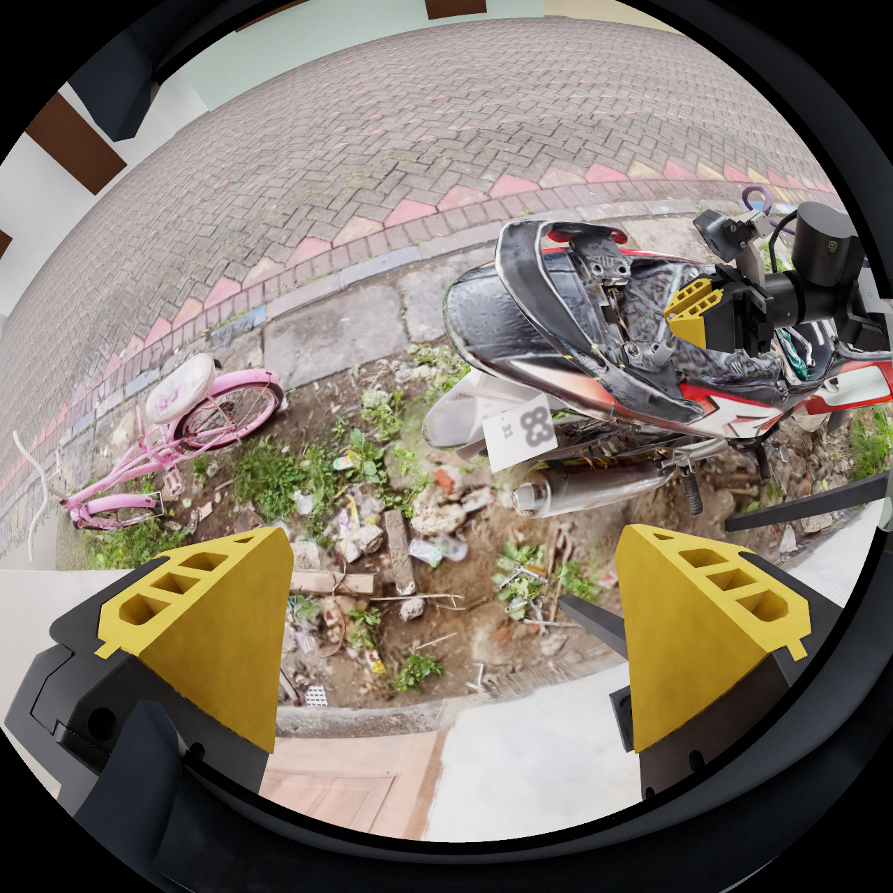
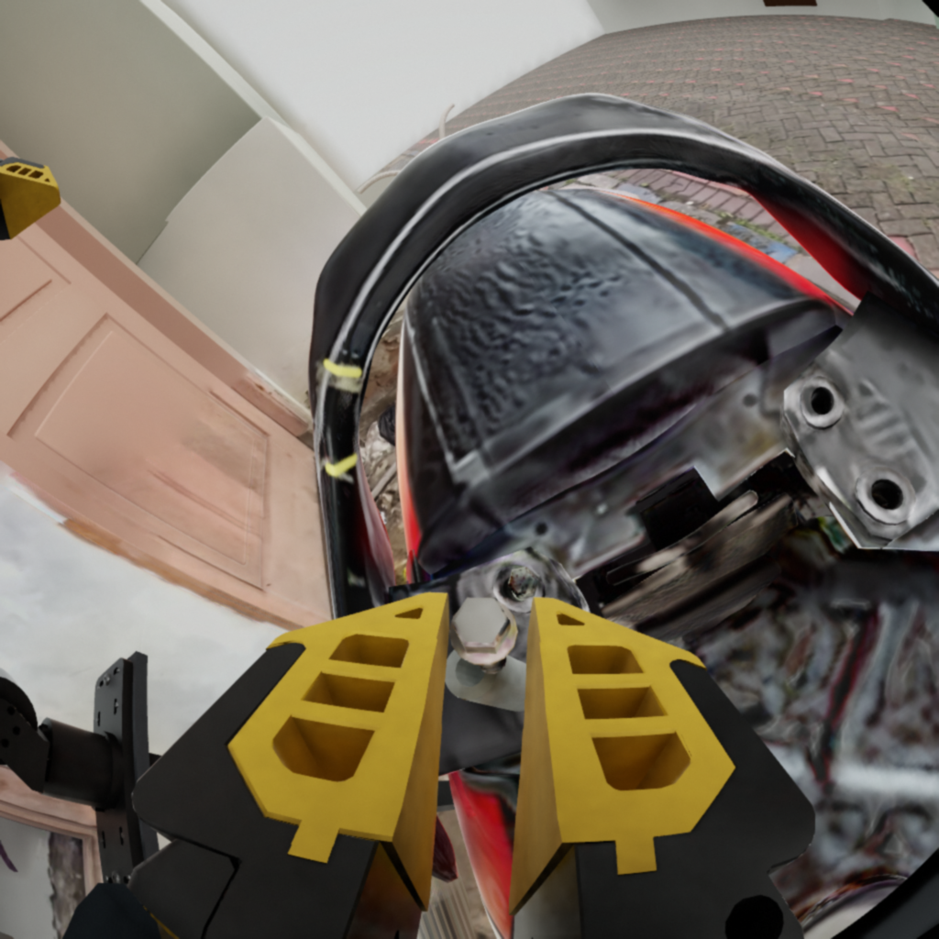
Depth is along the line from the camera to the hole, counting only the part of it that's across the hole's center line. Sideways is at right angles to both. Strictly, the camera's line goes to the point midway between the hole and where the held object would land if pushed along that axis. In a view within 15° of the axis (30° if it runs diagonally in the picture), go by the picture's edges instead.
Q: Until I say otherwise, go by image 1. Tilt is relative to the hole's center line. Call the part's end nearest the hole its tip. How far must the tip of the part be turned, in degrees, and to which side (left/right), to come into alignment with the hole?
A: 16 degrees, left
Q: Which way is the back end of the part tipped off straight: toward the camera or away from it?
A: The back end is tipped away from the camera.
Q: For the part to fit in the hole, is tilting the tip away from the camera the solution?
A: Yes
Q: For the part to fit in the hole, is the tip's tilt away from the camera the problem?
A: No
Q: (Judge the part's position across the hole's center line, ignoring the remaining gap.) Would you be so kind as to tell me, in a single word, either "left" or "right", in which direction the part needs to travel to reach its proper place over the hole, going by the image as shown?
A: right
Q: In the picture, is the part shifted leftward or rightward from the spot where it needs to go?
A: It's shifted leftward.
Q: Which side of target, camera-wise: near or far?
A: Far.
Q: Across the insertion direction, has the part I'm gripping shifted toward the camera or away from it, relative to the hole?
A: It has shifted away from the camera.
